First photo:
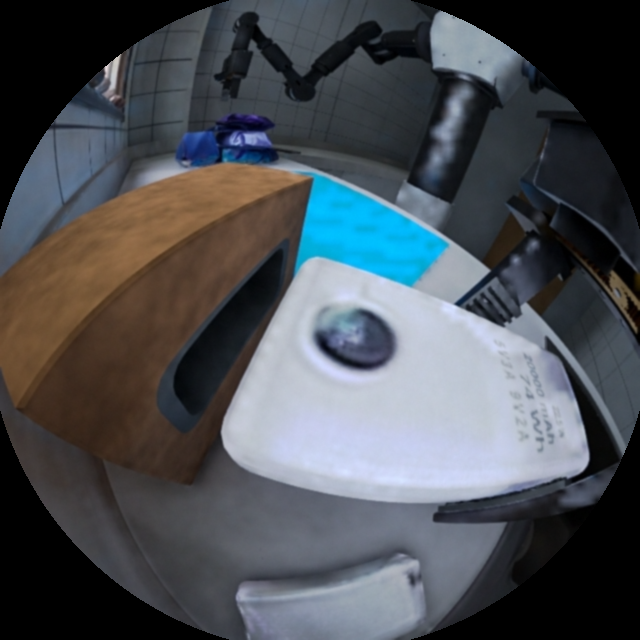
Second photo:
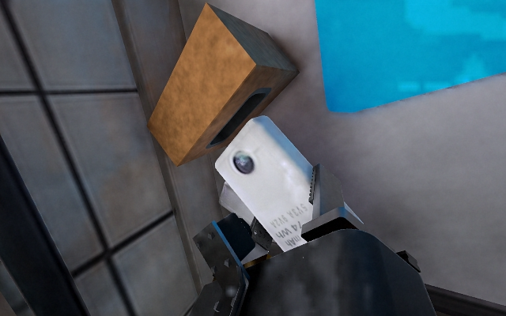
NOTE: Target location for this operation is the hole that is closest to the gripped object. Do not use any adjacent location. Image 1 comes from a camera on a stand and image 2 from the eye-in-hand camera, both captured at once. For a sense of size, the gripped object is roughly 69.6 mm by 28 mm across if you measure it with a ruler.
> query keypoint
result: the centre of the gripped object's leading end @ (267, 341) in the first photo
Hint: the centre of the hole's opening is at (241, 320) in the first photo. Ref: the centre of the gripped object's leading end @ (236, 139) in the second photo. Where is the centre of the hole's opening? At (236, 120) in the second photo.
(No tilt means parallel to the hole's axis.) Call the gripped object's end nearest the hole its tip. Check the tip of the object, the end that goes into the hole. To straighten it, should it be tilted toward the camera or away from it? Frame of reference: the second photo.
Toward the camera
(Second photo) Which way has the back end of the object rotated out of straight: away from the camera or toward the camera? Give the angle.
Toward the camera, 2°
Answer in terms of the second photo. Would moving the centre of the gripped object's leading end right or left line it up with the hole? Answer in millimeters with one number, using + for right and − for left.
+11
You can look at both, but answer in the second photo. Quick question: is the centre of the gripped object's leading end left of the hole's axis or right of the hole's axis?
left
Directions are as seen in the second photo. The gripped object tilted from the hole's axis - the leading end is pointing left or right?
left
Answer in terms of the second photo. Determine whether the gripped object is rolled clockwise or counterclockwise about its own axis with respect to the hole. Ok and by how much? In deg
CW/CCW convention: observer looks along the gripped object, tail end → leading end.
1 deg counterclockwise
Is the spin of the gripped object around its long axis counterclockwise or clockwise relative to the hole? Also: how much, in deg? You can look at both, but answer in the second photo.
1 deg counterclockwise
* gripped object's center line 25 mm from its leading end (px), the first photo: (350, 367)
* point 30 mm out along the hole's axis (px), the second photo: (256, 146)
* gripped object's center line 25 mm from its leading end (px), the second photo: (254, 160)
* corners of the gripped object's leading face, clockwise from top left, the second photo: (249, 117), (262, 113), (226, 156), (213, 163)
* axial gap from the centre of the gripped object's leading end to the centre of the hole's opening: 14 mm
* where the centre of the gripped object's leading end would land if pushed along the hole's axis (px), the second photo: (227, 127)
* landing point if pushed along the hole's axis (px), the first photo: (227, 324)
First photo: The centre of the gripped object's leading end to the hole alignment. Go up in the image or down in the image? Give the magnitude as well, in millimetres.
3 mm up
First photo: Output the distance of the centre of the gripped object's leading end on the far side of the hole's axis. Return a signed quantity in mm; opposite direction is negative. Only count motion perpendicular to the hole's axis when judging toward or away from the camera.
-10
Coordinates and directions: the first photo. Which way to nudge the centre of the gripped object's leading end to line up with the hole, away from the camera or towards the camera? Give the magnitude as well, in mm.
10 mm away
